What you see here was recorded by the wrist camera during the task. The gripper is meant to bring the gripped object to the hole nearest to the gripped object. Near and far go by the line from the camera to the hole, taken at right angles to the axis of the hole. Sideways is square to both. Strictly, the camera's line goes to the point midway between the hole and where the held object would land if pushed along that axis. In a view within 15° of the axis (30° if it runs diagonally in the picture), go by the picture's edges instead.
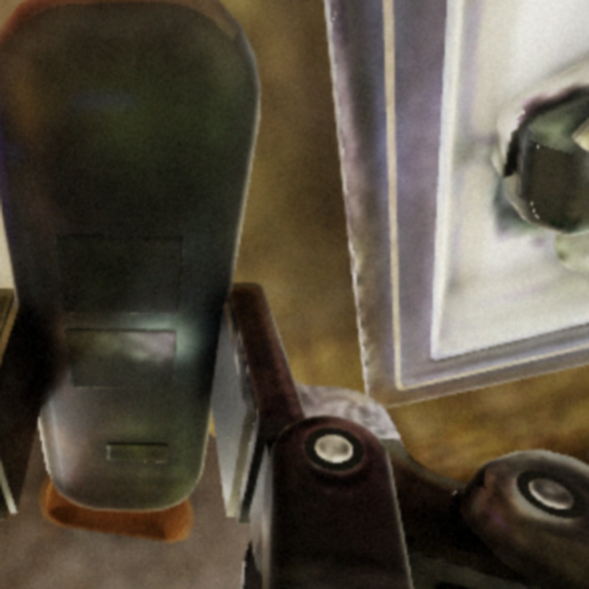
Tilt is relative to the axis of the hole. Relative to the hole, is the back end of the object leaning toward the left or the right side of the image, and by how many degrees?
Toward the left side, 16 degrees

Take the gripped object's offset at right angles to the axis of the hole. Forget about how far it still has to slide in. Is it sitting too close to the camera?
Yes

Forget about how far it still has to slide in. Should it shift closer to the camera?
No

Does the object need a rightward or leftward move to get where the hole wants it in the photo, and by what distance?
Leftward, 0.9 mm

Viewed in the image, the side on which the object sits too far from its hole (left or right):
Right

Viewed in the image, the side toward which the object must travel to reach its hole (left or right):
Left

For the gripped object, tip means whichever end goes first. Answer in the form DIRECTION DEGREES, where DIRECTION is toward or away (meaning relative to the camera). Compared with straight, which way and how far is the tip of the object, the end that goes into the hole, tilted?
toward 5

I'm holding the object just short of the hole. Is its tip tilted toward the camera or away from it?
Toward the camera.
